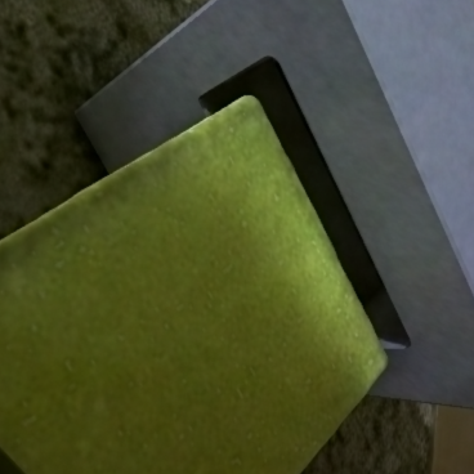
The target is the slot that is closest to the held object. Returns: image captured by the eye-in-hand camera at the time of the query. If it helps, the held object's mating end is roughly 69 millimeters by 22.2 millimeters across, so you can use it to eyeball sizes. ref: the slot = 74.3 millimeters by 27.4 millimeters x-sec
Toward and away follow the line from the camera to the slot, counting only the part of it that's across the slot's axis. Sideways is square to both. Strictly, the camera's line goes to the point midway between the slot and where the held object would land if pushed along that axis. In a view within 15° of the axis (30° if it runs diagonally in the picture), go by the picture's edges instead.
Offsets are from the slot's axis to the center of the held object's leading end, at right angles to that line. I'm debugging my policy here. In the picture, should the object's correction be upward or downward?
Upward
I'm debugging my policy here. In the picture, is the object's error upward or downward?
Downward
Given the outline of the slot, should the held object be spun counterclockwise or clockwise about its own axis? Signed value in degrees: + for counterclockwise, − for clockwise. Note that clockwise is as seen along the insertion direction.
-1
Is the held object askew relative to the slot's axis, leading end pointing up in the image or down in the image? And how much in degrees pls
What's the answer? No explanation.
0°
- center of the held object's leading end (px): [295, 238]
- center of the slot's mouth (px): [303, 219]
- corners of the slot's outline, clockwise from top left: [196, 97], [273, 51], [416, 349], [326, 346]
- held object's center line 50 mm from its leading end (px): [140, 373]
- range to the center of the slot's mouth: 13.7 cm
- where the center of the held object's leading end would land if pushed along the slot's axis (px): [309, 226]
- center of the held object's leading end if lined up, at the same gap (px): [289, 231]
